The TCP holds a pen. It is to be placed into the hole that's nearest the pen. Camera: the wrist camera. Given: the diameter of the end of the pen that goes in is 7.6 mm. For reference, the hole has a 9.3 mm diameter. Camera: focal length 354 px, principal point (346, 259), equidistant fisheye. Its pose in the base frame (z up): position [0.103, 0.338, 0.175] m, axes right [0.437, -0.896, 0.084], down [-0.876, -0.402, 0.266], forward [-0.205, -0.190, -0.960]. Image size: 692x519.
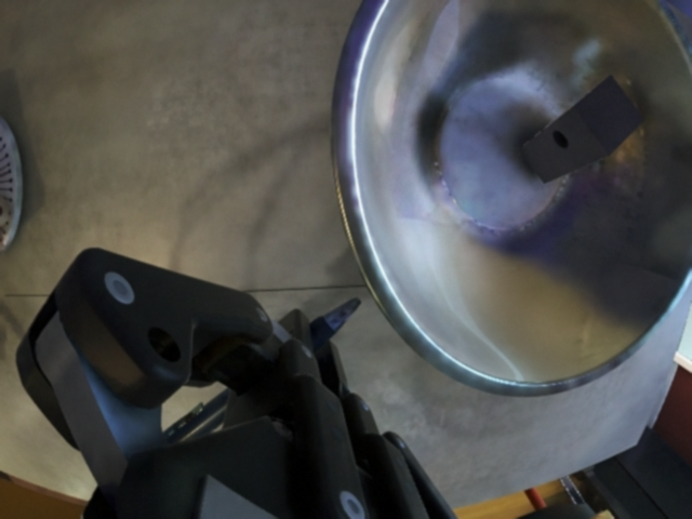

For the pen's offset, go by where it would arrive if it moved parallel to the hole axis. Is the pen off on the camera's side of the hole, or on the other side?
the camera's side
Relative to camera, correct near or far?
Far
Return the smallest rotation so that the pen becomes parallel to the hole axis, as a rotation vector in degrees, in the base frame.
[-2, -5, 0]
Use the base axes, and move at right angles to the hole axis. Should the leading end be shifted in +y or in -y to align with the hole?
-y
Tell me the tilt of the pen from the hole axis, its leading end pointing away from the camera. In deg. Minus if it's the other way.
5
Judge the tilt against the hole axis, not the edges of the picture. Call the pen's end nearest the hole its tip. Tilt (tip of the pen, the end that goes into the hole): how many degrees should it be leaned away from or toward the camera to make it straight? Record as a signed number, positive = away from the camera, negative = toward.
-5°
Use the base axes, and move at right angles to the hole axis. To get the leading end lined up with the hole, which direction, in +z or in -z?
-z
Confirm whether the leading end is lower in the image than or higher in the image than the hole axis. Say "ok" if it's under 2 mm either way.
ok
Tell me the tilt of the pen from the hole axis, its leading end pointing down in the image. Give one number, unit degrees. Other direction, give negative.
-2
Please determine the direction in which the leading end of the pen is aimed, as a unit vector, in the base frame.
[0.90, -0.43, -0.09]
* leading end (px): (359, 299)
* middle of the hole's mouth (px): (560, 139)
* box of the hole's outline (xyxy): [552, 130, 568, 148]
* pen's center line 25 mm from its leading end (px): (310, 338)
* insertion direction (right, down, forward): [0.78, -0.61, -0.10]
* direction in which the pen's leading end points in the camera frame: [0.77, -0.64, -0.01]
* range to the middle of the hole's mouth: 16.9 cm
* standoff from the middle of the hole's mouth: 112.5 mm
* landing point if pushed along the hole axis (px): (563, 135)
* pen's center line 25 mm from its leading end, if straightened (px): (310, 336)
